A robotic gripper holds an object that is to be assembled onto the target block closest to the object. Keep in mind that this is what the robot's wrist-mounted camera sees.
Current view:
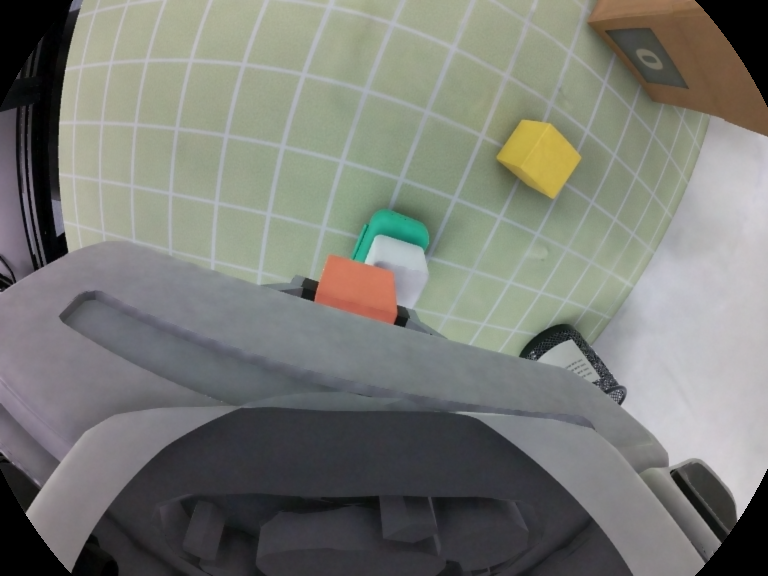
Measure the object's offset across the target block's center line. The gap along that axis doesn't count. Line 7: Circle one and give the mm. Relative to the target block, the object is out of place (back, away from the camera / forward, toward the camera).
Forward, toward the camera, 5.8 mm

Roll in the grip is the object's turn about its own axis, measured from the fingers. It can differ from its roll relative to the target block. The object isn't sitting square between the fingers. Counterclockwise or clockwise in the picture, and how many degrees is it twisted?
Counterclockwise, 4°

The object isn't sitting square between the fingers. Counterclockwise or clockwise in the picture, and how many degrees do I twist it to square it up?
Clockwise, 4°

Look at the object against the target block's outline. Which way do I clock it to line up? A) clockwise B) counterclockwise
A

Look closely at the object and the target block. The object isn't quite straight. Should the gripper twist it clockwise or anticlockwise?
clockwise

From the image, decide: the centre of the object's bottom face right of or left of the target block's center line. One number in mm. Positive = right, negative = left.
-21.2

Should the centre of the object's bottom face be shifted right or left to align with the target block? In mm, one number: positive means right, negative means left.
21.2

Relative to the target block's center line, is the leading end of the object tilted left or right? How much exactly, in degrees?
Right, 5°

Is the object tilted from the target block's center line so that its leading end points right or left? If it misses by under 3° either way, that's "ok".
Right

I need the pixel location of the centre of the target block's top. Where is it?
(393, 290)

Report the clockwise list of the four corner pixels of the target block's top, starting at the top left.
(374, 257), (431, 274), (408, 318), (355, 306)

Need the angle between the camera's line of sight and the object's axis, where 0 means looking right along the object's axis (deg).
34°

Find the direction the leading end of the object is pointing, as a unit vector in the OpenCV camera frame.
[0.01, -0.55, 0.84]

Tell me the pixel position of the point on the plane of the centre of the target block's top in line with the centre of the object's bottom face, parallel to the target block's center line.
(353, 285)

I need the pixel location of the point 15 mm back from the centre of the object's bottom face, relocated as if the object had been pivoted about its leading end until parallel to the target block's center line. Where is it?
(353, 307)

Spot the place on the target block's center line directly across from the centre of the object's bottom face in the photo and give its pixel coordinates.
(393, 295)

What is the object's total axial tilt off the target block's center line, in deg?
6°
